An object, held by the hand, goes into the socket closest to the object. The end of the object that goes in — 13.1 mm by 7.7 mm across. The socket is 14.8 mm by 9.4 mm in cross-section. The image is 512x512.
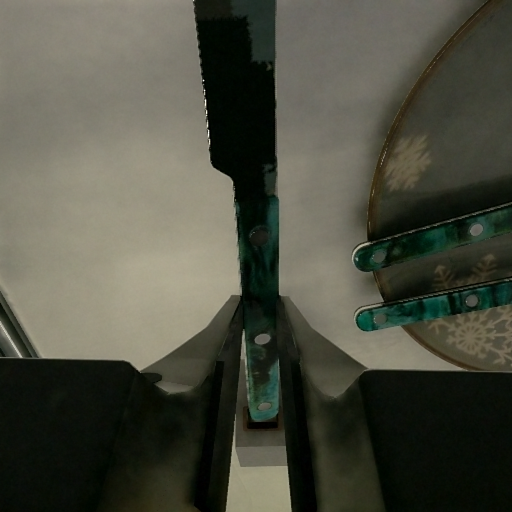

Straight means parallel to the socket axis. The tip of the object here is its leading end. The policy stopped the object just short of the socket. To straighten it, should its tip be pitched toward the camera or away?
Its tip should be pitched away from the camera.
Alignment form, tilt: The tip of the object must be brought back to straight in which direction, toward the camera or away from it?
The tip must be brought back 13° away from the camera.
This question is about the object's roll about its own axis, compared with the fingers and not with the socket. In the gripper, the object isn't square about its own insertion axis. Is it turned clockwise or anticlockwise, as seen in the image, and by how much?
anticlockwise, 13°
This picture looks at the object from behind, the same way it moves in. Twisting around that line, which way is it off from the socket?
Counterclockwise.
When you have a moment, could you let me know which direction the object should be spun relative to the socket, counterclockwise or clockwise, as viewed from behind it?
Clockwise
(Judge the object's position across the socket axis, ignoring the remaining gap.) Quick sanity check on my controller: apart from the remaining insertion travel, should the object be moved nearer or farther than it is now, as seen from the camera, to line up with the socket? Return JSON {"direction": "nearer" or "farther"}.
{"direction": "nearer"}
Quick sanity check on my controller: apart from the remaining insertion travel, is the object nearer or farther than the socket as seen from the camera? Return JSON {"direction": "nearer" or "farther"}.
{"direction": "farther"}
